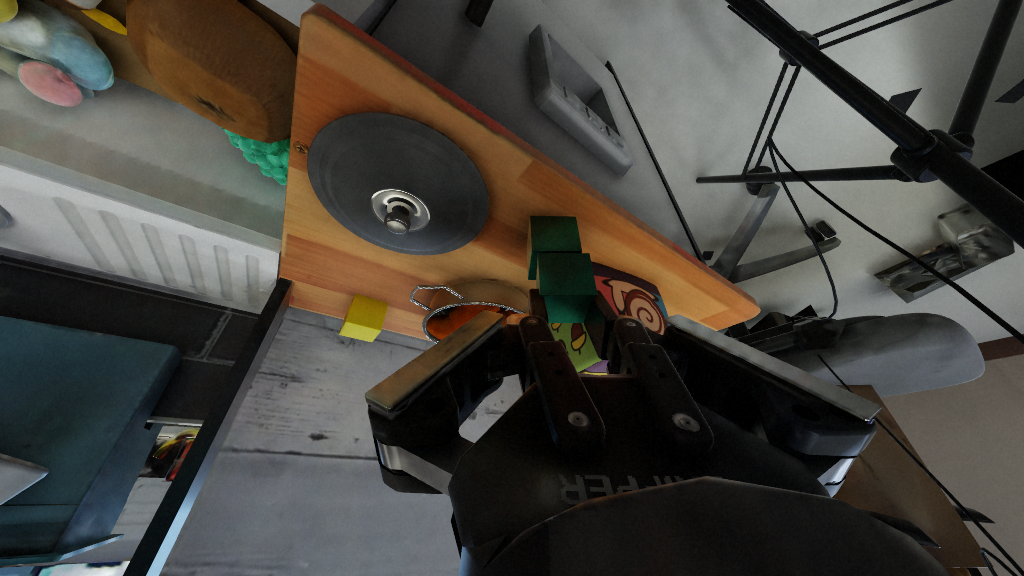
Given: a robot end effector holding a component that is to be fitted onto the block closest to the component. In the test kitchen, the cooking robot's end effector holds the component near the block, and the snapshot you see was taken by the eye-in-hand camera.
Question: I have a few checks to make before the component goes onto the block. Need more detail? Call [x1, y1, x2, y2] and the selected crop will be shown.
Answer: [490, 200, 620, 330]
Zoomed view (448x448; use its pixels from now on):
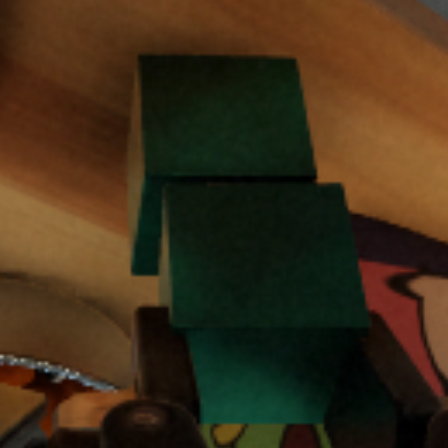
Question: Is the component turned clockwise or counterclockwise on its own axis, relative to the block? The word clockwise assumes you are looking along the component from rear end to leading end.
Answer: Counterclockwise
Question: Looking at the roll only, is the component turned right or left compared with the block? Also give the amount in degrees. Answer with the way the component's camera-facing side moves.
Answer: Left, 3°
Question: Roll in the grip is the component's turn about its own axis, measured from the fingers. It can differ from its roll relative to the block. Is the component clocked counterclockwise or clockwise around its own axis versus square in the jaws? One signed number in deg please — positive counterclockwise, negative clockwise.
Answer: 2
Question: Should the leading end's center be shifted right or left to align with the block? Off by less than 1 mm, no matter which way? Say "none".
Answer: Left
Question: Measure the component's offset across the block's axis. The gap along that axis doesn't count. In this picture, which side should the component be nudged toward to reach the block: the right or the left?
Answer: It should be nudged toward the left.
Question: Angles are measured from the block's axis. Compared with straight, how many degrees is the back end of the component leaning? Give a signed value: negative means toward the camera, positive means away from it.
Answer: -3°
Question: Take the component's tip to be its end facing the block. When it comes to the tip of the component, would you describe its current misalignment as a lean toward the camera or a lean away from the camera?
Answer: Away
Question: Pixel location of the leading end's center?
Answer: (244, 239)
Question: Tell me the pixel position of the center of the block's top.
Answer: (218, 229)
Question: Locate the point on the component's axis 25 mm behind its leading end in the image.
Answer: (258, 357)
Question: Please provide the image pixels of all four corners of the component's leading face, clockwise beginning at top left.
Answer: (165, 182), (344, 181), (314, 288), (157, 289)
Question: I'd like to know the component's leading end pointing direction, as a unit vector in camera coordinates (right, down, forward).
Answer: [0.01, -0.80, 0.60]
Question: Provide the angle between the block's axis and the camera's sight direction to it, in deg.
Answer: 52°
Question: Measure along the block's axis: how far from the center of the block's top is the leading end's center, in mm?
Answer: 3 mm
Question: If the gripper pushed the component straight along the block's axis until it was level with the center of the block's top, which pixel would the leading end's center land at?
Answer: (243, 227)
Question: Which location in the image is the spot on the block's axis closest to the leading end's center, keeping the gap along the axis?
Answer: (219, 241)
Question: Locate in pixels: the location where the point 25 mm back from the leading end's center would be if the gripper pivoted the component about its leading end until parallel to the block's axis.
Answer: (259, 360)
